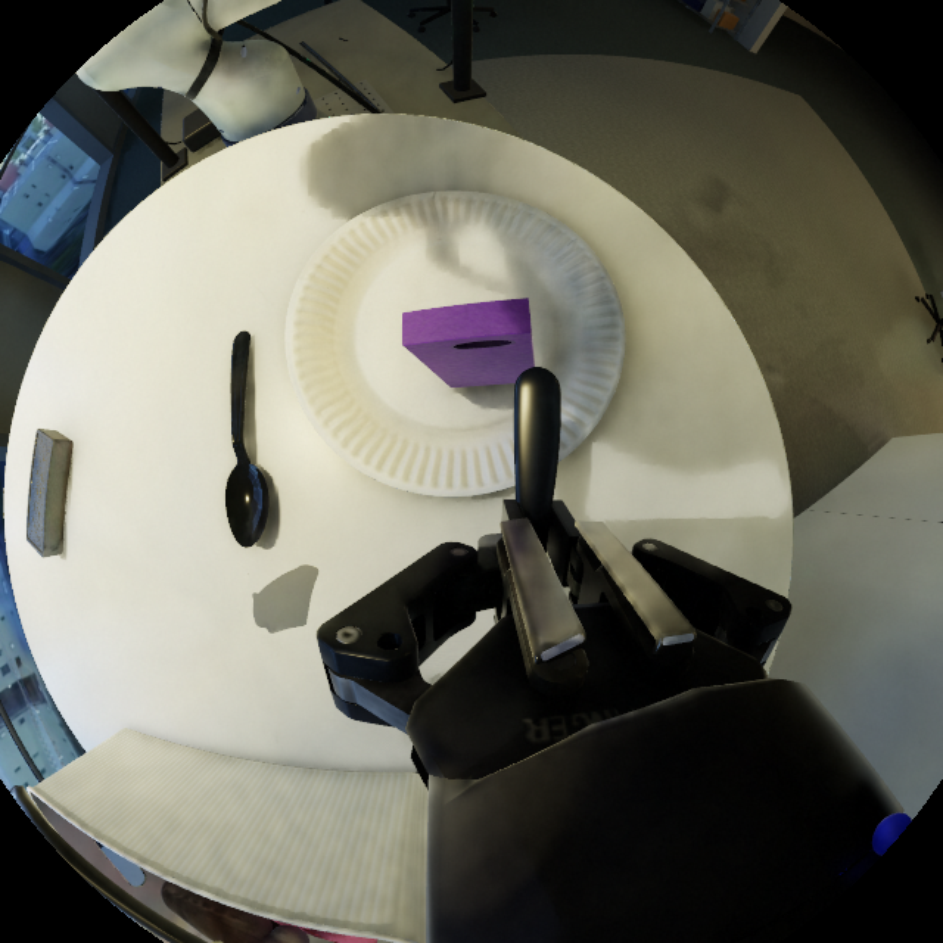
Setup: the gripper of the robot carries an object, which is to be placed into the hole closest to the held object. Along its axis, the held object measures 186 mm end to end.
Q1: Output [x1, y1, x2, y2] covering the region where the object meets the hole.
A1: [410, 260, 700, 550]
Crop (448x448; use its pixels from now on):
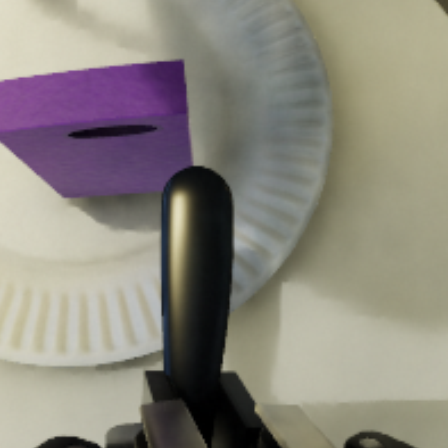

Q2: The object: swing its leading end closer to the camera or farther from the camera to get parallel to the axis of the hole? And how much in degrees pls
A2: Farther, 1 deg

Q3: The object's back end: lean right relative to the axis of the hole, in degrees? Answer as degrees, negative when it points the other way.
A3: -4

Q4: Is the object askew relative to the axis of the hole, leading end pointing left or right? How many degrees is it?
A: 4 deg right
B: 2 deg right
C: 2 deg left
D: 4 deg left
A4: A
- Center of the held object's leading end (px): (196, 166)
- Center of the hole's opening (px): (112, 131)
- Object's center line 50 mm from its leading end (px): (194, 345)
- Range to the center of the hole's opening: 17.1 cm
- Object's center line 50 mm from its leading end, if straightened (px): (206, 345)
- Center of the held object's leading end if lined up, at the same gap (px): (114, 168)
